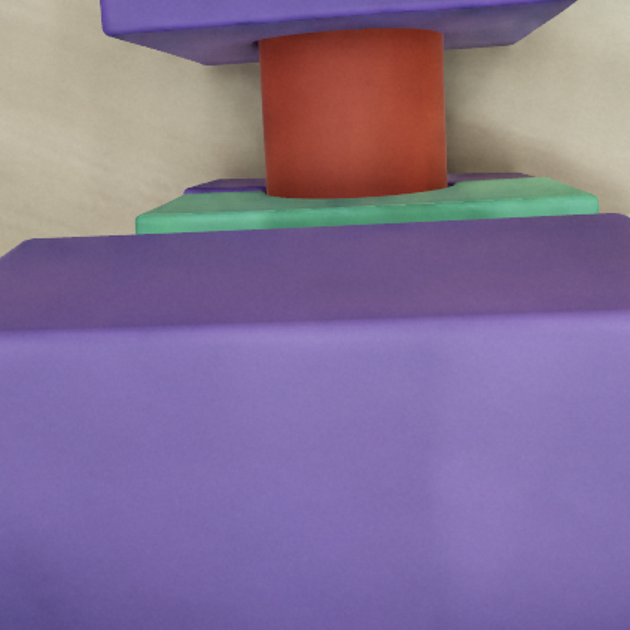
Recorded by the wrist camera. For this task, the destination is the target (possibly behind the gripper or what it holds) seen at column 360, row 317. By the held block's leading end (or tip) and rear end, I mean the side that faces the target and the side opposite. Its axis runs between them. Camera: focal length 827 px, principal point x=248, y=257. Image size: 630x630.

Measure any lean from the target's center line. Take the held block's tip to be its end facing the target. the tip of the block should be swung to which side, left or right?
right
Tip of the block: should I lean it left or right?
Right.
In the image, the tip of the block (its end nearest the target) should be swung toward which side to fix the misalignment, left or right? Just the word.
right
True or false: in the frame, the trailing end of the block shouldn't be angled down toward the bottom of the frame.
True
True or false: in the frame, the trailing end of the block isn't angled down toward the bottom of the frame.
False
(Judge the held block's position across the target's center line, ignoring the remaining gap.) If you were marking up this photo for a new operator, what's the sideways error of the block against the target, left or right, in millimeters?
Left, 4.8 mm
